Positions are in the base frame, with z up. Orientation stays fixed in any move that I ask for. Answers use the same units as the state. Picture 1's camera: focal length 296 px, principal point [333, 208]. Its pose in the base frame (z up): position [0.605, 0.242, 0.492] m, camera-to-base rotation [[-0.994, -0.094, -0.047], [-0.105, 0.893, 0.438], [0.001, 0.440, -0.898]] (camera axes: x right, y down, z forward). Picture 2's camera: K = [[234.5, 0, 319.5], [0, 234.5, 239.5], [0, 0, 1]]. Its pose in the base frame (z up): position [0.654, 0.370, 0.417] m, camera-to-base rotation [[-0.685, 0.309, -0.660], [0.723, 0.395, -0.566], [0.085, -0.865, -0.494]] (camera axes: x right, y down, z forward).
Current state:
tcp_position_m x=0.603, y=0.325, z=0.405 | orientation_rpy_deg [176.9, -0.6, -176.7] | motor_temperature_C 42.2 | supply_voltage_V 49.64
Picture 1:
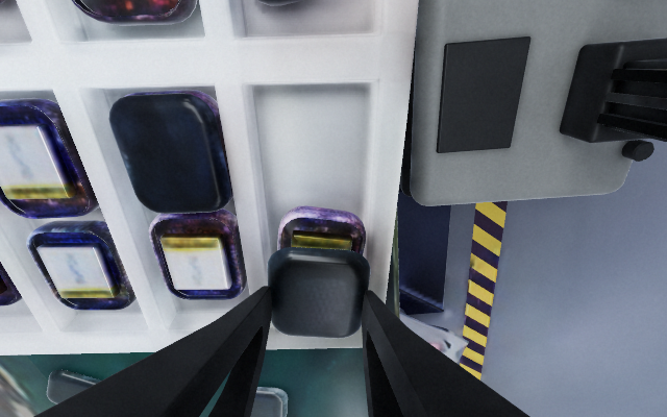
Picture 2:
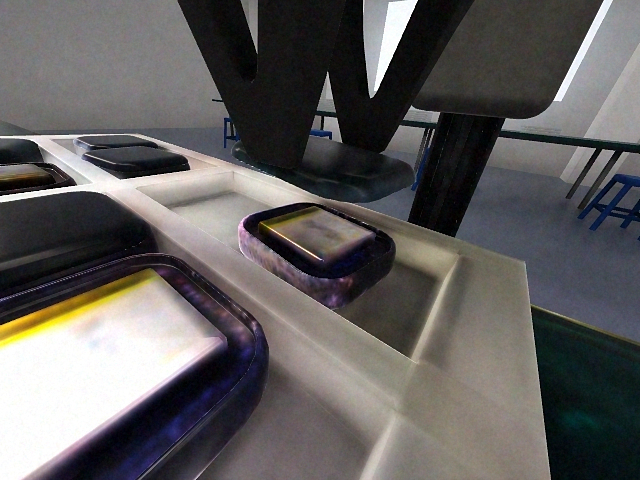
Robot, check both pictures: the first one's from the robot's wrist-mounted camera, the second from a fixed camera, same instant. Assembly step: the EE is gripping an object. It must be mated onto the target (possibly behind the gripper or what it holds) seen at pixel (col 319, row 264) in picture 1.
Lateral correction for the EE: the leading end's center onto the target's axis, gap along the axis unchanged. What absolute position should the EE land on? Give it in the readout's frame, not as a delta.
x=0.603, y=0.325, z=0.405
